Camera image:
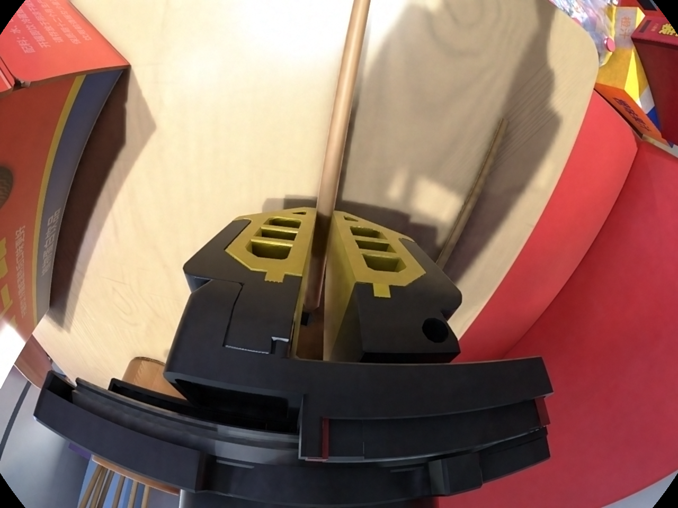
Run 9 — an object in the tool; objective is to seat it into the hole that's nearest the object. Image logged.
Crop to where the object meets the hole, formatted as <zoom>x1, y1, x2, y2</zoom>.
<zoom>270, 240, 370, 340</zoom>
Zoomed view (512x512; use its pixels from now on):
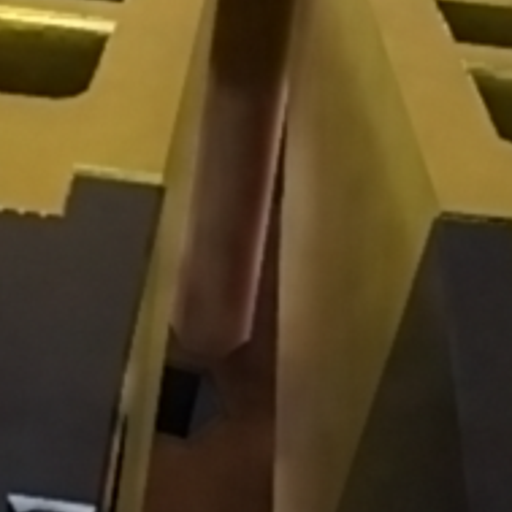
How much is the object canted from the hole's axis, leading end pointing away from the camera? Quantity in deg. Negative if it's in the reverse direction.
-4.4
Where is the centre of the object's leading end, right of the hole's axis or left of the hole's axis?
right
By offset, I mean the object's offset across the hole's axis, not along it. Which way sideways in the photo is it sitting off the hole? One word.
right
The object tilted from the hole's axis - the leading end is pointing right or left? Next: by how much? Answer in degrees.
right, 4.0 degrees
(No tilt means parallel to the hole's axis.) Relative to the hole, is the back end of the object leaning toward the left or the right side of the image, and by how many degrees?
Toward the left side, 4.0 degrees
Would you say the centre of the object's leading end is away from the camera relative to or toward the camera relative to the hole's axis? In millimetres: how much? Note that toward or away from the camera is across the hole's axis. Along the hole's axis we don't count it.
away, 5.6 mm
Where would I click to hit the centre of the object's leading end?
[209, 330]
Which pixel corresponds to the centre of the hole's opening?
[169, 399]
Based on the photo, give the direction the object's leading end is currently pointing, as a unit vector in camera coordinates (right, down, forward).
[-0.16, 0.84, 0.51]
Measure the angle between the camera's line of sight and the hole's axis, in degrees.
40.4 degrees
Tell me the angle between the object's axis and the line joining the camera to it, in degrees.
48.0 degrees
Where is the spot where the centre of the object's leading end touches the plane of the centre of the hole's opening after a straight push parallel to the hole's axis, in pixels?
[201, 363]
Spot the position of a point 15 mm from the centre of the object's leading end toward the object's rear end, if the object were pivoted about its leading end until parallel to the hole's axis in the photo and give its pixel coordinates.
[236, 217]
